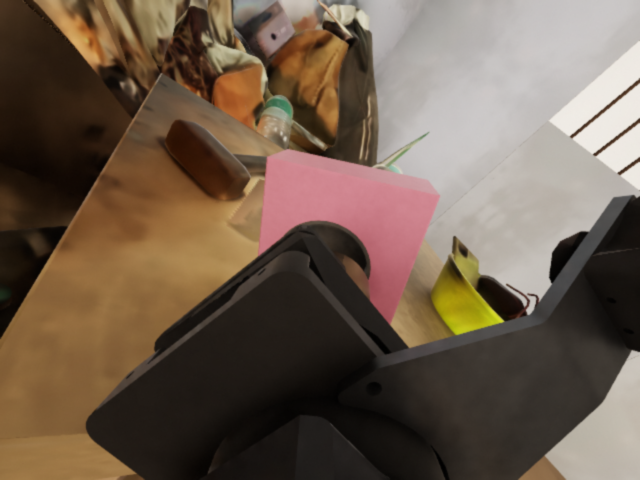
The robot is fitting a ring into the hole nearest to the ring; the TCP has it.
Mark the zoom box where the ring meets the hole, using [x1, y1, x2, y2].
[230, 190, 420, 380]
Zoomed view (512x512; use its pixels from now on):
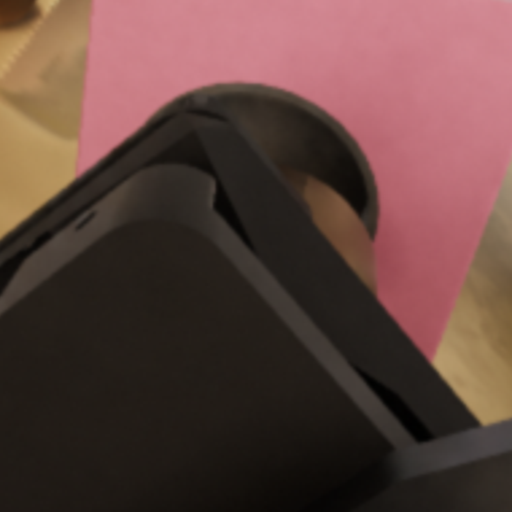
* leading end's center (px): x=255, y=267
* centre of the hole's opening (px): x=246, y=204
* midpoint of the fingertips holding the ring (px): x=250, y=287
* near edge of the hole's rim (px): x=281, y=98
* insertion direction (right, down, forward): [0.19, -0.41, 0.89]
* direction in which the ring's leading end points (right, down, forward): [0.17, -0.40, 0.90]
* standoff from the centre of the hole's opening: 10.8 mm
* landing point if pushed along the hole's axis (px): x=262, y=242

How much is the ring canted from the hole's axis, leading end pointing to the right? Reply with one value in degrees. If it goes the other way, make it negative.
-1

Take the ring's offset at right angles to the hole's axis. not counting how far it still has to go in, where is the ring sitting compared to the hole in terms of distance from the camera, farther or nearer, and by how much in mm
farther, 8.8 mm

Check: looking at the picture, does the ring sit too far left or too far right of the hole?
Too far right
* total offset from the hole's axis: 11.0 mm
